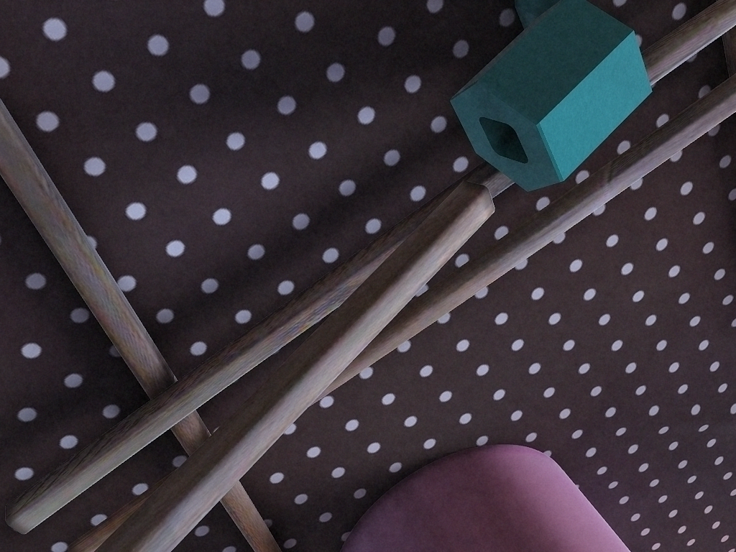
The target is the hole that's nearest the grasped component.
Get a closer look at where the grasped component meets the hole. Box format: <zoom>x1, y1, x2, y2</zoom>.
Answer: <zoom>330, 80, 580, 330</zoom>
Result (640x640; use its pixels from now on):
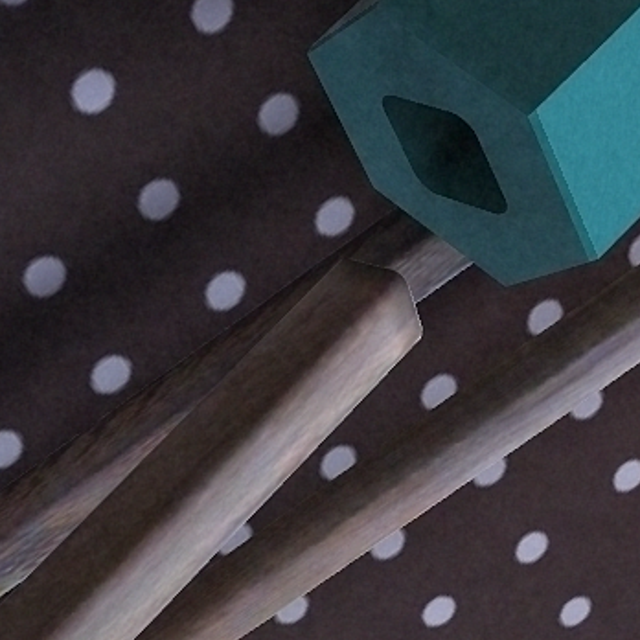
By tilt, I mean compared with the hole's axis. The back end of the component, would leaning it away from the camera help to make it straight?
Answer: Yes
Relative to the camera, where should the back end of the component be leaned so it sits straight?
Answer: Away from the camera
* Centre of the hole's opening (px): [444, 154]
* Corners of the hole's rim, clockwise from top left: [374, 89], [468, 117], [514, 220], [422, 189]
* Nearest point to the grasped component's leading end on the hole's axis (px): [341, 254]
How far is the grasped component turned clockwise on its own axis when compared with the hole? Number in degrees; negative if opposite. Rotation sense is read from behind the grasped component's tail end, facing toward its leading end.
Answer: 3
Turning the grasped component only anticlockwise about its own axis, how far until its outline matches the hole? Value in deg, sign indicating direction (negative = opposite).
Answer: 3
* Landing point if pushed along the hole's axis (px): [486, 194]
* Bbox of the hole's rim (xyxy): [374, 89, 514, 220]
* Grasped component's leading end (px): [384, 295]
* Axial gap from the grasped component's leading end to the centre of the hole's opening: 11.1 mm
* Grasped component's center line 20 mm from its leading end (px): [207, 474]
